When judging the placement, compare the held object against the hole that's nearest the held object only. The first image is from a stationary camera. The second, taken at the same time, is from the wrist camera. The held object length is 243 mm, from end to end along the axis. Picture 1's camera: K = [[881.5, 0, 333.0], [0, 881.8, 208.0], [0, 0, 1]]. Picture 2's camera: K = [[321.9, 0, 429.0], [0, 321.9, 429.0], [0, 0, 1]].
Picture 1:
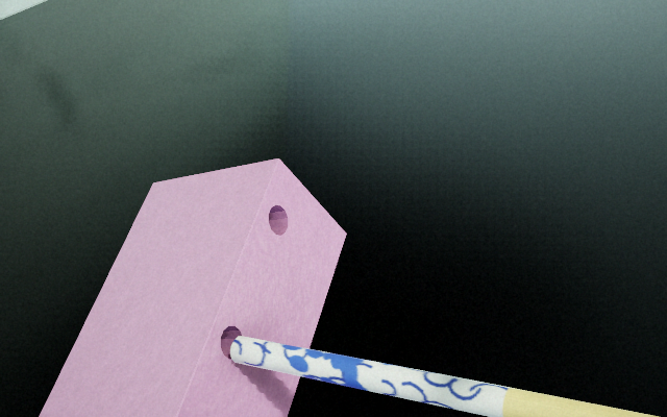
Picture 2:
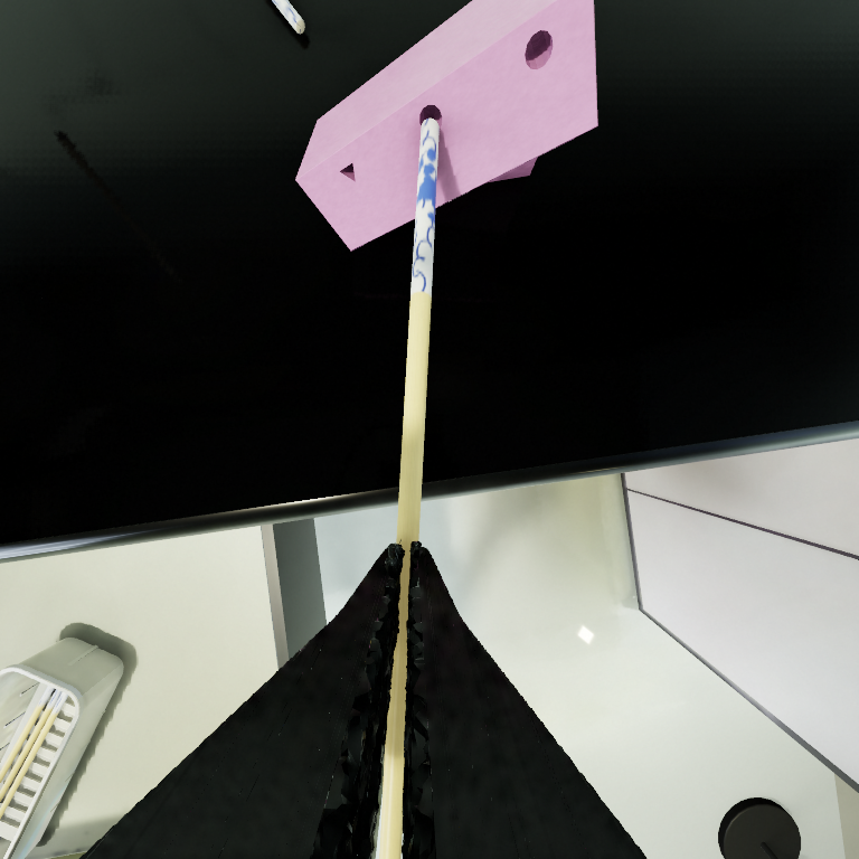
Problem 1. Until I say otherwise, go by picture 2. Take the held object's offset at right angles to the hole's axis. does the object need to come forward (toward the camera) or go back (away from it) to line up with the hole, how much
forward, 1.9 mm
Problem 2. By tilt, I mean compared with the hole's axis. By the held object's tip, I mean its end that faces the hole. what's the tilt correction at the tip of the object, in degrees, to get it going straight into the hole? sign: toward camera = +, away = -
-13°
